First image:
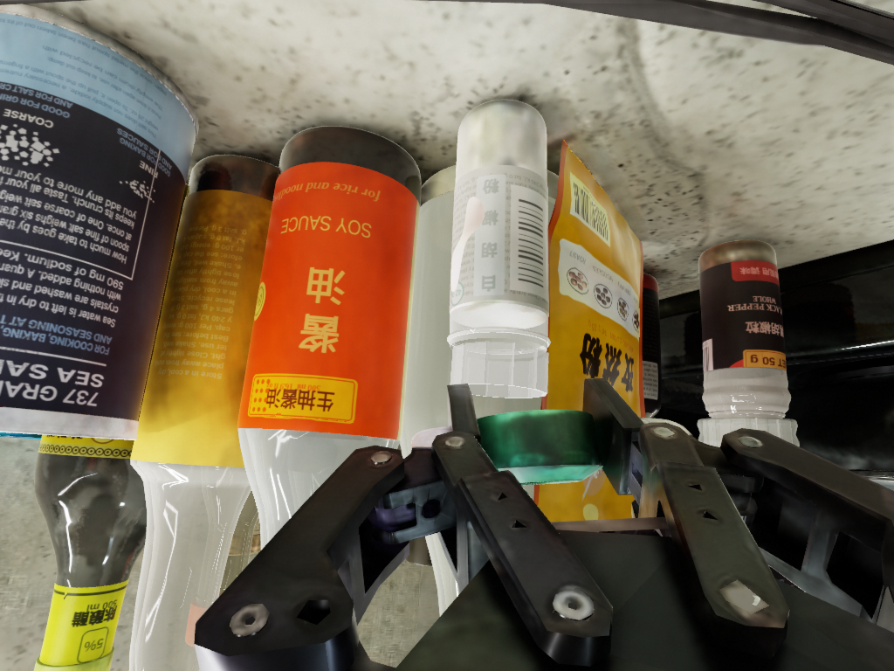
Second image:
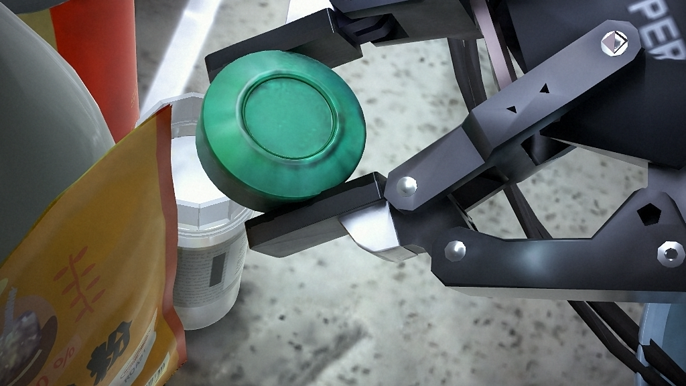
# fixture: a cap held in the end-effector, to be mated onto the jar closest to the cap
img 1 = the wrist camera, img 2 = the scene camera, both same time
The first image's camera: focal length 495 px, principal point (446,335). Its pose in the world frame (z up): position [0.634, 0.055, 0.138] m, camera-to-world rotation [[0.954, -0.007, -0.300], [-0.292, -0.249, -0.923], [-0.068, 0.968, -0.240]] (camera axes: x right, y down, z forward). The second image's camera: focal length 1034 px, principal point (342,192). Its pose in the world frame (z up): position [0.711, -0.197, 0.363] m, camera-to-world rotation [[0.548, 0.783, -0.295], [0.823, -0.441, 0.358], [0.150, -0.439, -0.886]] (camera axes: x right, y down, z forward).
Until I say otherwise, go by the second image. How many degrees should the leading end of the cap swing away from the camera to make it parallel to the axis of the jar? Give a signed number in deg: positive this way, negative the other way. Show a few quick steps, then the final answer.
Leading end at (272,144)
10 mm back along its center line: (280,129)
If it were straight, that would be at (276,125)
The difference has a component of 2.5 px closer to the camera
At about 3.39 px/mm, that's 2.5 / 3.39 = 0.7 mm
Its rear end leans asin(0.7 / 10) = 4° that way, so its leading end points farther from the camera
Answer: -4
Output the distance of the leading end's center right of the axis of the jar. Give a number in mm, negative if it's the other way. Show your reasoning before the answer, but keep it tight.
Leading end at (272,144), jar at (196,147)
Gap along the axis ≈ 11.1 mm
Pushed straight on, it lands at (268,164)
Its miss has a component of 74.2 px right
Scale that way ≈ 3.69 px/mm
Offset = 74.2 / 3.69 = 20.1 mm
Answer: 20.1
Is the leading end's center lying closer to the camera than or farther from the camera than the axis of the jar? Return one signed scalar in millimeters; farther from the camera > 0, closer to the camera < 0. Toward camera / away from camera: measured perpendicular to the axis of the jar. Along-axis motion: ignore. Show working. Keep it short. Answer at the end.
The second image: leading end at (272,144), jar at (196,147)
The first image: leading end at (529,420), jar at (497,392)
Let g be the gap along the axis, d the offset away from the second image's camera, and s the offset to the right in the second image
s ≈ 20.1 mm
In the second image it looks 1.9 mm out along the axis: 0.48 g + 0.88 d - 0.06 s = 1.9
In the first image it looks 8.7 mm out along the axis: 0.99 g - 0.06 d - 0.12 s = 8.7
Solving: g = 11.1 mm, d = -2.5 mm
Answer: -2.5
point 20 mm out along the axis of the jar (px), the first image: (495,447)
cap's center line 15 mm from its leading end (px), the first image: (533,467)
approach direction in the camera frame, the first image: [0.07, -0.97, 0.24]
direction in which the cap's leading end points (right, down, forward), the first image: [-0.04, -0.95, 0.32]
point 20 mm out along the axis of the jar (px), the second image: (198,110)
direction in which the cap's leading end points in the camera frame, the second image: [-0.26, 0.36, 0.90]
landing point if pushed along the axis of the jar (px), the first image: (530,386)
